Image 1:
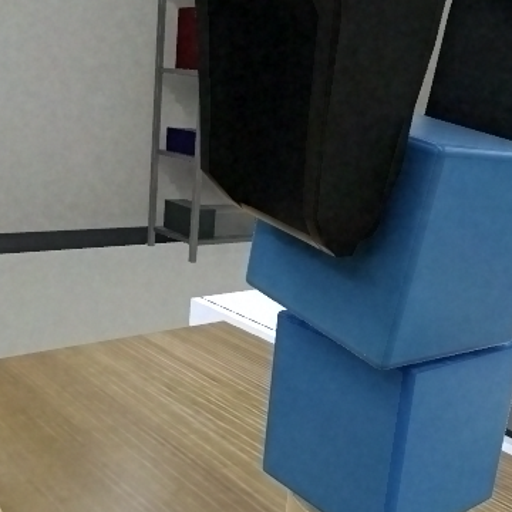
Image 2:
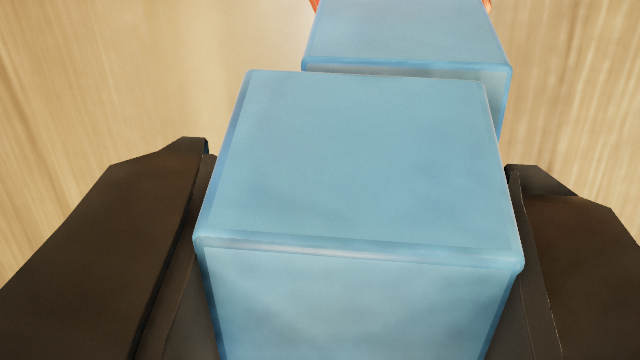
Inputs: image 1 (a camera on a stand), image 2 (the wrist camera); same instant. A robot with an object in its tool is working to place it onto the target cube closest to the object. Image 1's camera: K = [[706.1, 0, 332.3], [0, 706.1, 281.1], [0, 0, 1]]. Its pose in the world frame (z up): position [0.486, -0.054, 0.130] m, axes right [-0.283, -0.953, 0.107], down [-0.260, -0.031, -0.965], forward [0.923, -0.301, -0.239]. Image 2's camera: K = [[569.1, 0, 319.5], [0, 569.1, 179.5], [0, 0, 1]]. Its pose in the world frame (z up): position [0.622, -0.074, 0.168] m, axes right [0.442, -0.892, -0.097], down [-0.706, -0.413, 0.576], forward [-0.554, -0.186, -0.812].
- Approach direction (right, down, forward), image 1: [-0.11, 0.96, 0.24]
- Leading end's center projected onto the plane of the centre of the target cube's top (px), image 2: (357, 154)
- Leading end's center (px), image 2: (357, 164)
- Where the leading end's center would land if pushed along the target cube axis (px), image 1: (376, 329)
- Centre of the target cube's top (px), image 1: (400, 324)
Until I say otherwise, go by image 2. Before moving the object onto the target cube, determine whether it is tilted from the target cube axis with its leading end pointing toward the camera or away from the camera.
Toward
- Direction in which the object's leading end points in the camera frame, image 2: [0.08, -0.68, 0.73]
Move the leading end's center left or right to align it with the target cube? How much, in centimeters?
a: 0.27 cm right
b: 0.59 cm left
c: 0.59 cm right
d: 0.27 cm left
c
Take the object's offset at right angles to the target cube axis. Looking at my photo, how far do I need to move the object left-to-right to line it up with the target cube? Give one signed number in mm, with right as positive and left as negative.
+5.9 mm
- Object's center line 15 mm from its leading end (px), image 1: (401, 218)
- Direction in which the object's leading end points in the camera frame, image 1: [-0.20, 0.93, 0.32]
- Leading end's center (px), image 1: (378, 313)
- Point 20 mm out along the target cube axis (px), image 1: (417, 198)
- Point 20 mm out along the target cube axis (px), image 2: (401, 247)
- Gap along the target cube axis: 0.26 cm
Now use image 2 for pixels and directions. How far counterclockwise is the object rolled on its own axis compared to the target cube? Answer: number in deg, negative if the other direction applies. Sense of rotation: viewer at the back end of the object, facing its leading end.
-1
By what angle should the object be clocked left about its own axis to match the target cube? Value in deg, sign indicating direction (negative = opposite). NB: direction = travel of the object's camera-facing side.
1
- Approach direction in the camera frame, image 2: [0.10, -0.58, 0.81]
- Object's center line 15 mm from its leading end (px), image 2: (352, 244)
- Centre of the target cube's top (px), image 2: (398, 154)
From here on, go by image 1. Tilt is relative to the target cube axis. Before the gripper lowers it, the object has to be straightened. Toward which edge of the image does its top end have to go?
Left
